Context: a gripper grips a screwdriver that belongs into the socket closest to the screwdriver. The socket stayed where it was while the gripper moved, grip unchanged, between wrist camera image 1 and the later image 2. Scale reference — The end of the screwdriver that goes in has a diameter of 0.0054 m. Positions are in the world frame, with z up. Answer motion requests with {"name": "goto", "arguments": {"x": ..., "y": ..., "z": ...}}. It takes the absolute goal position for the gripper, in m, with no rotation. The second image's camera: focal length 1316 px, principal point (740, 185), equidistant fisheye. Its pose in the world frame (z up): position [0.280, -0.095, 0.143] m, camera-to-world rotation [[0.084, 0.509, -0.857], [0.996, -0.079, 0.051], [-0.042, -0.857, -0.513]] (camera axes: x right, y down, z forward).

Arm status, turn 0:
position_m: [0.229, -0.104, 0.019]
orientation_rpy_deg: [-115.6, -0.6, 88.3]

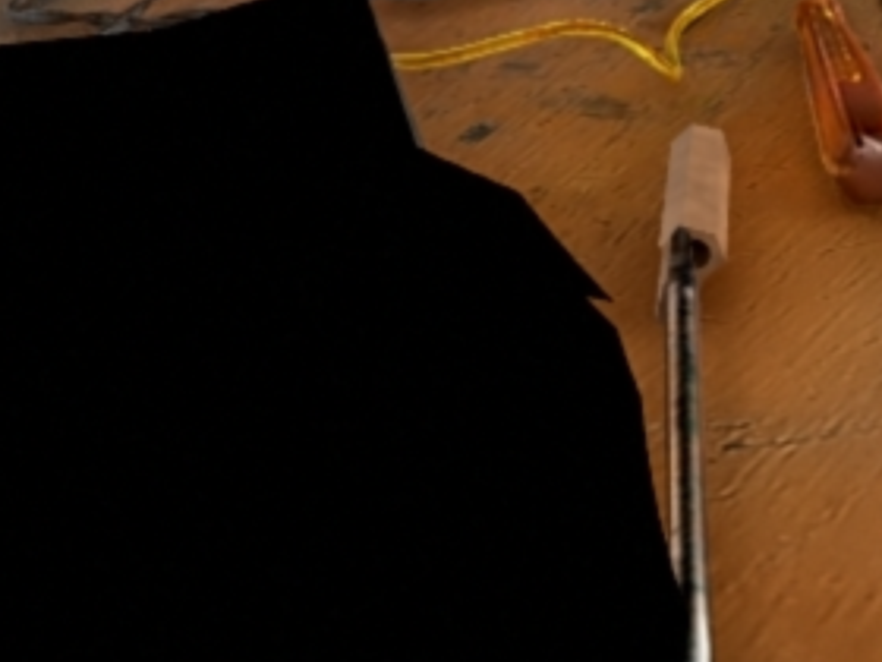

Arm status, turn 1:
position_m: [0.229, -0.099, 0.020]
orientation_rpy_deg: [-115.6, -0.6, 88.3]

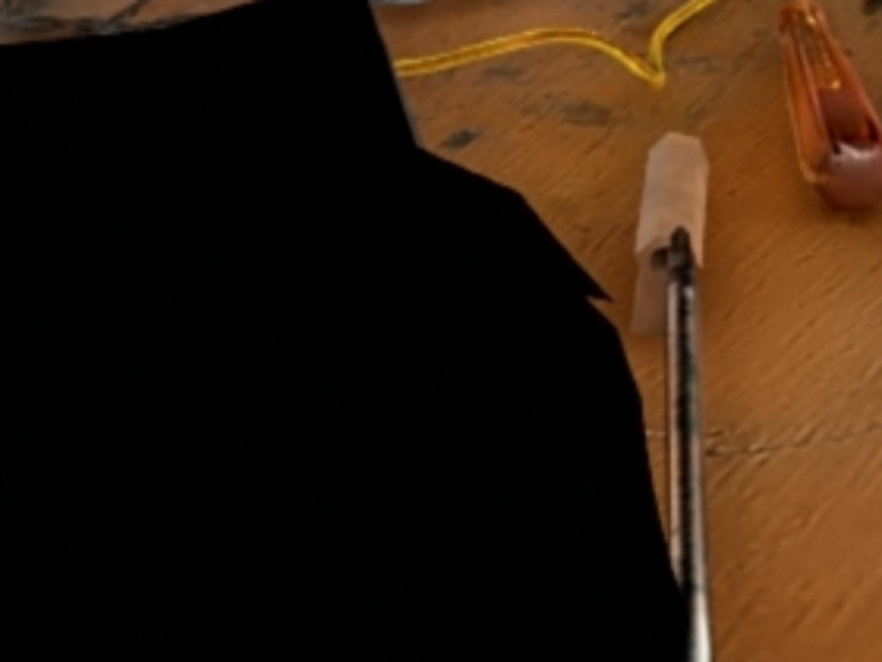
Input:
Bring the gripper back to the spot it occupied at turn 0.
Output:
{"name": "goto", "arguments": {"x": 0.229, "y": -0.104, "z": 0.019}}
